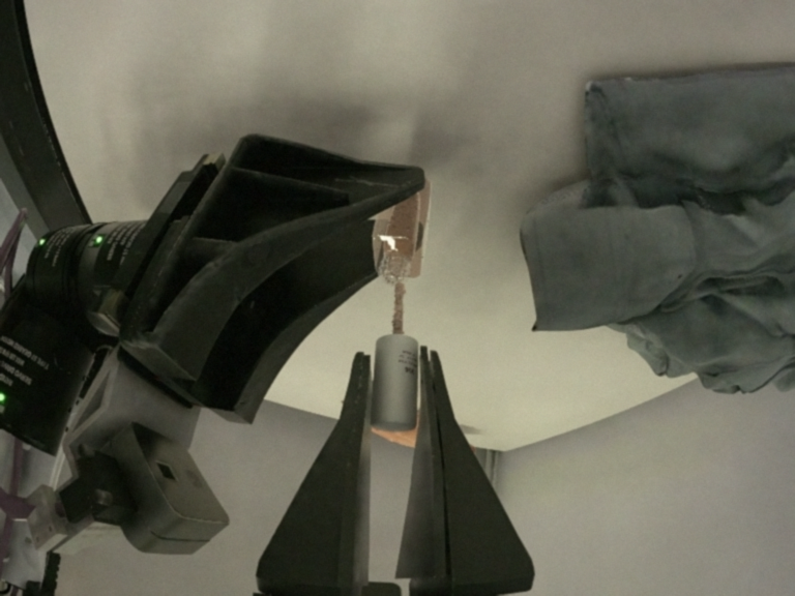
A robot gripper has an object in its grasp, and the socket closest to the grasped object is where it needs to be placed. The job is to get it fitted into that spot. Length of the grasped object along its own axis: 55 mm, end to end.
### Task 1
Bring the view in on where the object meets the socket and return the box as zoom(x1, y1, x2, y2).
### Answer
zoom(340, 260, 460, 380)
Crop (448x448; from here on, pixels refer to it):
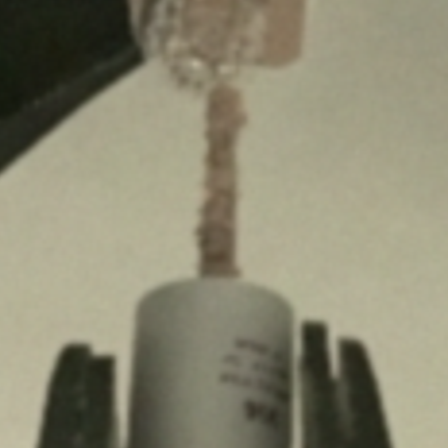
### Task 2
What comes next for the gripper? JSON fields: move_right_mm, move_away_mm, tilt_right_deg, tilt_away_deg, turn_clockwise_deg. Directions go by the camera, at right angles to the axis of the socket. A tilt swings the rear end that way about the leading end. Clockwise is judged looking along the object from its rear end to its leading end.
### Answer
{"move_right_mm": -3.1, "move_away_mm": 0.0, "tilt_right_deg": -6, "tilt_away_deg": 0, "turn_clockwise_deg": 0}
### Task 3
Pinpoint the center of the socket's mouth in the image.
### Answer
(197, 72)
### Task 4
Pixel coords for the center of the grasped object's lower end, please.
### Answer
(226, 88)
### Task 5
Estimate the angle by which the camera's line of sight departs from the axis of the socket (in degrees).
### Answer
54
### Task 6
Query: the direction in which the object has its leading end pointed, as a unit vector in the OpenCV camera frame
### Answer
[0.04, -0.84, 0.55]
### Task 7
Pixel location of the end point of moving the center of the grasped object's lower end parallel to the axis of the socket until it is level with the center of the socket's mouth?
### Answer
(228, 78)
